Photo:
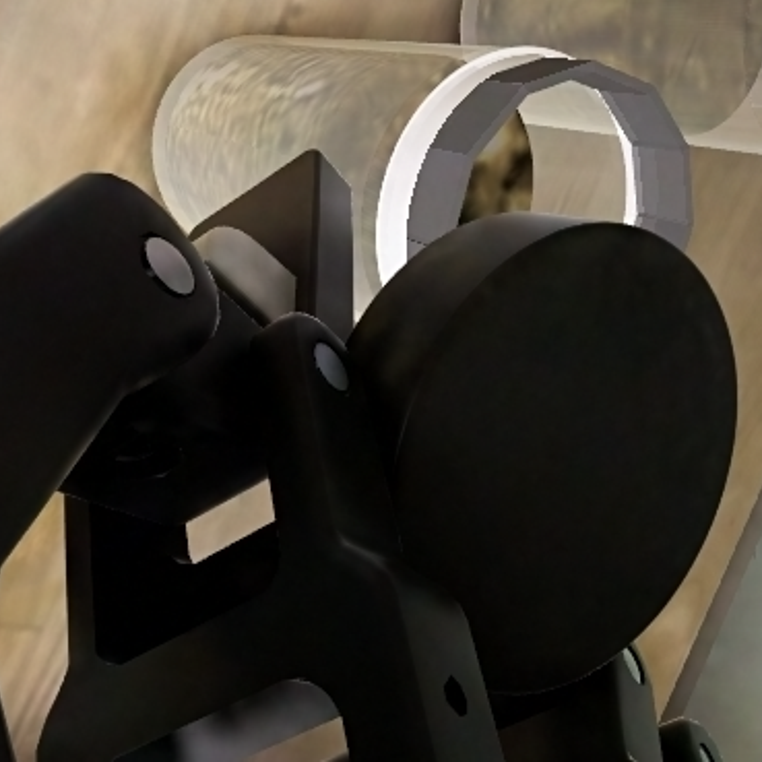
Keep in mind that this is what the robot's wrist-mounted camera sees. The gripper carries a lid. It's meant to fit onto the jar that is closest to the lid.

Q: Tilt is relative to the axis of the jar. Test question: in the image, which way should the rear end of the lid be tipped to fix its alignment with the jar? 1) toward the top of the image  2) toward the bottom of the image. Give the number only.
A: 2

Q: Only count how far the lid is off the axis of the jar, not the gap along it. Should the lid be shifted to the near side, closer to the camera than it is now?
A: No

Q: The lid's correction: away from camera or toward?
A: Away from the camera.

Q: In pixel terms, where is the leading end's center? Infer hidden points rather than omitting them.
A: (505, 434)

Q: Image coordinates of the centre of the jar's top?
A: (580, 237)

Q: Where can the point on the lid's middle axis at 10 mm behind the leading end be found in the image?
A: (567, 458)

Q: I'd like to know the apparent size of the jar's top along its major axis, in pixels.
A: 337

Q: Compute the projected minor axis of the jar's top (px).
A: 242

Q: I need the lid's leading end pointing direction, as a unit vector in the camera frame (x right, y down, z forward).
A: [-0.59, -0.20, 0.78]

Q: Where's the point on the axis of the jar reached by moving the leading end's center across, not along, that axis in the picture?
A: (666, 259)

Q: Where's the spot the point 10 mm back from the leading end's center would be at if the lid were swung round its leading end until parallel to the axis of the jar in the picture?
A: (563, 466)

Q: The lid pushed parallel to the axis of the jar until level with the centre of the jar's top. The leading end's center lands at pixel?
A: (431, 394)

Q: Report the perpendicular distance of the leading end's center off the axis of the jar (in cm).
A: 2.95
